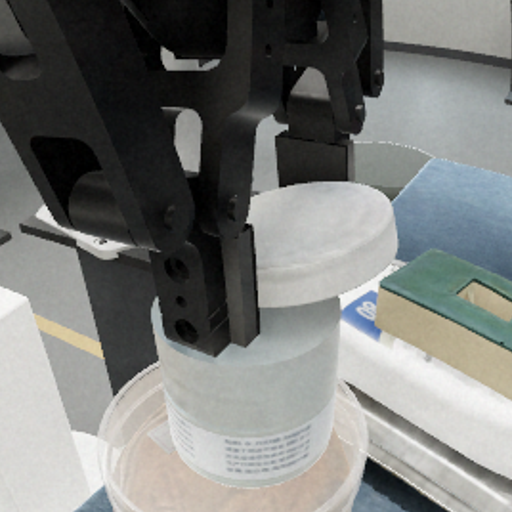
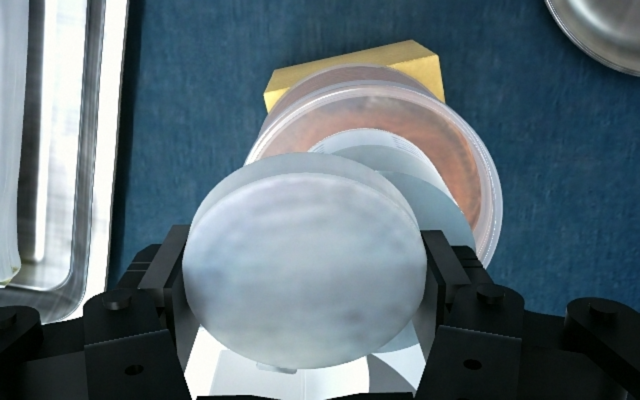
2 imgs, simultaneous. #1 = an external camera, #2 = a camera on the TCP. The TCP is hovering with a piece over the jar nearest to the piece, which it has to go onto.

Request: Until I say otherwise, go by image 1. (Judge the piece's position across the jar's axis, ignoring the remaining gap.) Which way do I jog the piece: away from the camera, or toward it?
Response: toward

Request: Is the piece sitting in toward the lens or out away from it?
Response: out

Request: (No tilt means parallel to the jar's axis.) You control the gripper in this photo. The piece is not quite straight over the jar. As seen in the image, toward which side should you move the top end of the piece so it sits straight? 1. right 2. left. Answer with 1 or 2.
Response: 1

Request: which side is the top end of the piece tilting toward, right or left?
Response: left

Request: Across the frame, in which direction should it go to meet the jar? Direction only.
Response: left

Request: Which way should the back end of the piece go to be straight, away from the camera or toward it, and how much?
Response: Toward the camera, 5 degrees.
